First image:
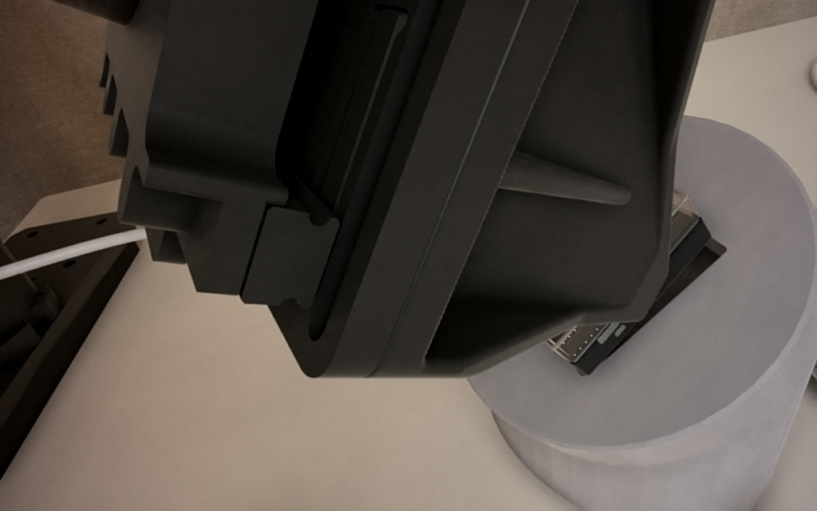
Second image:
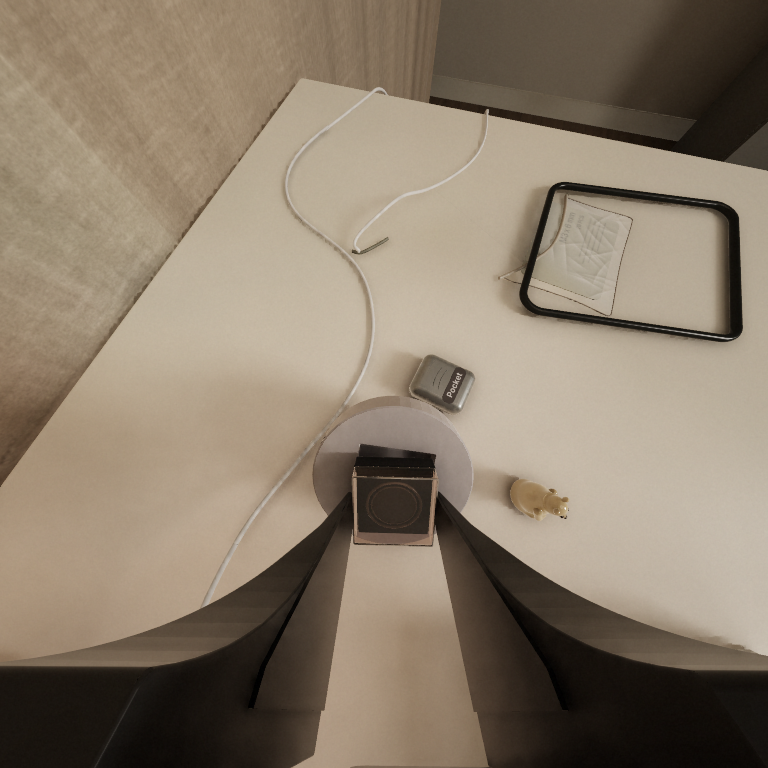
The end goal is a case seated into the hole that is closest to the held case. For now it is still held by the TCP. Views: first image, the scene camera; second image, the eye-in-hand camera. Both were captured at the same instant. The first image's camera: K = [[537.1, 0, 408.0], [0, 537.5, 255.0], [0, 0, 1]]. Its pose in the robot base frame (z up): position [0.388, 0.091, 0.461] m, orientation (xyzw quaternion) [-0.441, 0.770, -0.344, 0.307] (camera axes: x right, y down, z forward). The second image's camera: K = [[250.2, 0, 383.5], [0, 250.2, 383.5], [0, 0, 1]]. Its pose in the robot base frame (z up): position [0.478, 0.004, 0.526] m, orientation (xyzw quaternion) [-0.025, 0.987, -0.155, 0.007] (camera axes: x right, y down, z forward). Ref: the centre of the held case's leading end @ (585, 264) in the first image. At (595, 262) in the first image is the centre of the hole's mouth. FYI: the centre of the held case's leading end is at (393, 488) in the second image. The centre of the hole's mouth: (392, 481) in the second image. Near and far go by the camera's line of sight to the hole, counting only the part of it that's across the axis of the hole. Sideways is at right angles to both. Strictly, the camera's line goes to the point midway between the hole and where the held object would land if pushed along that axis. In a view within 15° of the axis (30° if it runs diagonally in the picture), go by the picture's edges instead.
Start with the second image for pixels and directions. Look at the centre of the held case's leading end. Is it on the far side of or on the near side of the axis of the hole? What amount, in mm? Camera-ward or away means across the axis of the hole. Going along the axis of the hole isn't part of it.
far side, 2.2 mm
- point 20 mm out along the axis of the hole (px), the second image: (392, 507)
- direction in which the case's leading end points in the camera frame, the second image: [0.02, -0.28, 0.96]
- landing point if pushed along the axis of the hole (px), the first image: (591, 270)
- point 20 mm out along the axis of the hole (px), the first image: (559, 224)
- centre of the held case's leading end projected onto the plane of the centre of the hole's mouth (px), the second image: (393, 485)
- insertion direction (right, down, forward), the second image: [0.02, -0.27, 0.96]
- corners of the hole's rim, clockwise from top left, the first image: (494, 272), (604, 165), (730, 250), (583, 379)
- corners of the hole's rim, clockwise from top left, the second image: (359, 443), (437, 454), (422, 516), (350, 507)
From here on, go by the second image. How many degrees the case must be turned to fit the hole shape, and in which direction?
8° clockwise
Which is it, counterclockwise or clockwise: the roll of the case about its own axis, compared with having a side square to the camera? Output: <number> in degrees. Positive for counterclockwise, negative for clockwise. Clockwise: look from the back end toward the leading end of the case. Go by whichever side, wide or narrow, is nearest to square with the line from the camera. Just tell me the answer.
-3
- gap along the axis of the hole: 3.3 mm
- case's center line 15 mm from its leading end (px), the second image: (394, 509)
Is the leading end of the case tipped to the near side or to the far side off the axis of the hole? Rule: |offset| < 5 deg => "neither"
neither
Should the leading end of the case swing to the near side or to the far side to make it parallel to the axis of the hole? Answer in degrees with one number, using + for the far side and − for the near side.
0
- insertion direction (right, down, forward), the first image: [0.63, 0.45, 0.63]
